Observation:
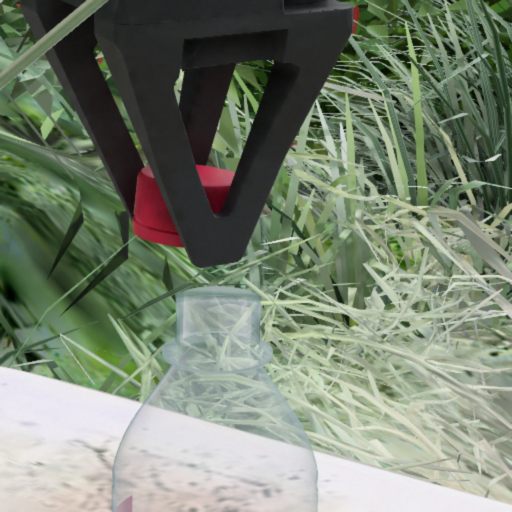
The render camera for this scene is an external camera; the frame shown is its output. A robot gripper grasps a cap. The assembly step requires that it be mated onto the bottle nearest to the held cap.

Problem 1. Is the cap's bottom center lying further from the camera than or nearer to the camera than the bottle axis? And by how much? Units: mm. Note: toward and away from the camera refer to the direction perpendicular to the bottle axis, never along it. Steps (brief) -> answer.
Bottom at [187, 234], bottle at [218, 299]
Gap along the axis ≈ 20.4 mm
Pushed straight on, it lands at [186, 301]
Its miss has a component of 2.2 px nearer to the camera
Scale that way ≈ 1.11 px/mm
Offset = 2.2 / 1.11 = 2.0 mm
So: Nearer, 2.0 mm
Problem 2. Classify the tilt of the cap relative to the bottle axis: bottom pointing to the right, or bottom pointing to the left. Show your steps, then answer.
Bottom at [187, 234]
10 mm back along its center line: [190, 200]
If it were straight, that would be at [187, 201]
The difference has a component of 2.6 px to the right
At about 3.48 px/mm, that's 2.6 / 3.48 = 0.7 mm
Its upper end leans asin(0.7 / 10) = 4° that way, so its bottom points to the left
So: Left
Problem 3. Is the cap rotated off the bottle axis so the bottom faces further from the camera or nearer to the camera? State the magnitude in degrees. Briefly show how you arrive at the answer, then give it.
Bottom at [187, 234]
10 mm back along its center line: [190, 200]
If it were straight, that would be at [187, 201]
The difference has a component of 0.5 px further from the camera
At about 0.94 px/mm, that's 0.5 / 0.94 = 0.5 mm
Its upper end leans asin(0.5 / 10) = 3° that way, so its bottom points nearer to the camera
So: Nearer, 3°
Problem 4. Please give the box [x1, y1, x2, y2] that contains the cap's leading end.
[132, 220, 242, 249]
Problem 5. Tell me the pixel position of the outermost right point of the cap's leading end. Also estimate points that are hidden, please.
[242, 239]
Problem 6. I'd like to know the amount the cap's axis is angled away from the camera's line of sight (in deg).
76°
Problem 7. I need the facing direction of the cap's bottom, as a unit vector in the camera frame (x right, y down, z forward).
[-0.10, 0.96, 0.25]
